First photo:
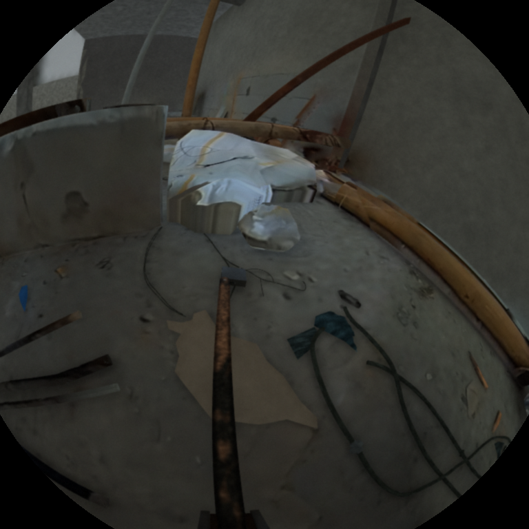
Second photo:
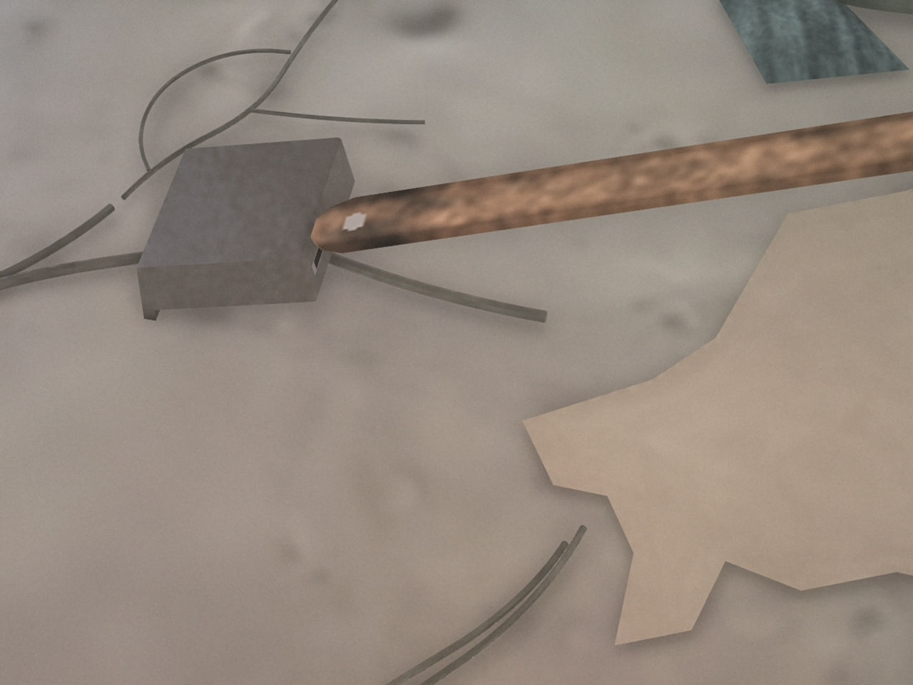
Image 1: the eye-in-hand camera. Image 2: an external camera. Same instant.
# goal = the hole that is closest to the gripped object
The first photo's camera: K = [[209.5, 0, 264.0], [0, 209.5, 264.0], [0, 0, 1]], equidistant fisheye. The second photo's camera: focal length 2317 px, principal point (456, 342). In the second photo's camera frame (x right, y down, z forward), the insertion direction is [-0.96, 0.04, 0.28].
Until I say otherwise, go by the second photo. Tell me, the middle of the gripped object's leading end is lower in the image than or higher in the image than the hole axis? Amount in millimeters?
1.7 mm higher

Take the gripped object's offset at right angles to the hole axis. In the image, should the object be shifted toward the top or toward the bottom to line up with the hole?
Toward the bottom

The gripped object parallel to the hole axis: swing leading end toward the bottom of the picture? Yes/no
no

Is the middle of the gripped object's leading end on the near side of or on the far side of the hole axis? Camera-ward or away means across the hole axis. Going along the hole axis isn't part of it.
near side

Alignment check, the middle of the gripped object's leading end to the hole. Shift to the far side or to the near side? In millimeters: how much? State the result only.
9.8 mm to the far side

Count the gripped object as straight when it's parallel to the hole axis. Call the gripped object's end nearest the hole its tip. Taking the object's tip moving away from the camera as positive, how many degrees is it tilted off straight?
5°

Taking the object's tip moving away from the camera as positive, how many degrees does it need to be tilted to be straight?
-5°

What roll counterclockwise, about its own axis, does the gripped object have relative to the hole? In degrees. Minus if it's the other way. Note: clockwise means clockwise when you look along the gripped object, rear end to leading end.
2

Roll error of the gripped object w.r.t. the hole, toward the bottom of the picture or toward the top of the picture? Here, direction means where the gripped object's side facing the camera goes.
down
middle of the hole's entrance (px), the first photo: (229, 282)
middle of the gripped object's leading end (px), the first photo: (225, 277)
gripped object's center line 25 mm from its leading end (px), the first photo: (224, 287)
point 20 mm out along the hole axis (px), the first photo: (229, 292)
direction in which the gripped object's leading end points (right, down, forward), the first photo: [-0.15, -0.38, 0.91]
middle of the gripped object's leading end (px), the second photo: (314, 230)
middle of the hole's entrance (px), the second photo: (323, 239)
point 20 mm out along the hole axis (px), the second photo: (439, 232)
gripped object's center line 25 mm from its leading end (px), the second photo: (458, 208)
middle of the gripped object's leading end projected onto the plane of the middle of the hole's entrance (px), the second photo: (302, 230)
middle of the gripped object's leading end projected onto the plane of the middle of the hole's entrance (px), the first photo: (225, 276)
